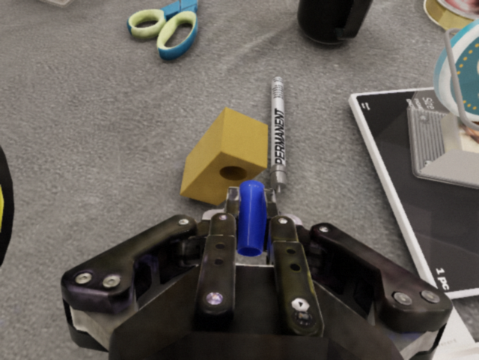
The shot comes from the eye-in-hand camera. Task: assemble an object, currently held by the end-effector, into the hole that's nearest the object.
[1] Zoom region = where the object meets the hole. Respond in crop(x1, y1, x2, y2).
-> crop(170, 140, 320, 290)
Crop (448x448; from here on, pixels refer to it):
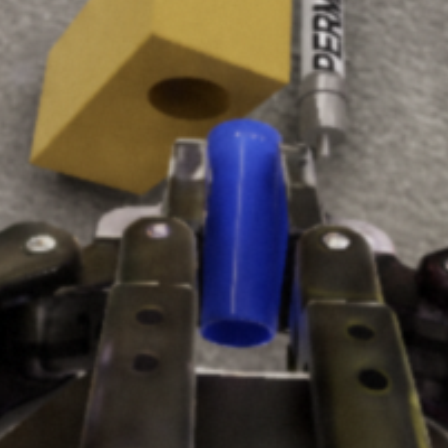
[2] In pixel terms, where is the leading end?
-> [244, 139]
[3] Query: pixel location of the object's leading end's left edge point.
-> [205, 137]
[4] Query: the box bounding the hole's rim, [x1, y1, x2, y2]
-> [147, 76, 231, 120]
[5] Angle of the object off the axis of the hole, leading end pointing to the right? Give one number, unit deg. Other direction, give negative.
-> -0.2
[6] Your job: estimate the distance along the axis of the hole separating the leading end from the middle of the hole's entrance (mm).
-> 9.6
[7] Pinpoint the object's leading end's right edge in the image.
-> [283, 141]
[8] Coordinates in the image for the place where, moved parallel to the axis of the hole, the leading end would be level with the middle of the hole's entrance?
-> [246, 102]
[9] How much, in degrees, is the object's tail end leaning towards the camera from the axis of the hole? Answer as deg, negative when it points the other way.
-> 6.3
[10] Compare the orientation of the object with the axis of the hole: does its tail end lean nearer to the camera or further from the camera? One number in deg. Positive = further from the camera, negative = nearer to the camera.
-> -6.3
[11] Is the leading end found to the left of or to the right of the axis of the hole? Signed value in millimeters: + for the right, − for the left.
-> 13.0
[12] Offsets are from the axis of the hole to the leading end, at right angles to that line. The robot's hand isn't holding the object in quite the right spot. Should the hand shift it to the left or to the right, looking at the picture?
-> It should shift it to the left.
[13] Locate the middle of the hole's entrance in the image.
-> [189, 99]
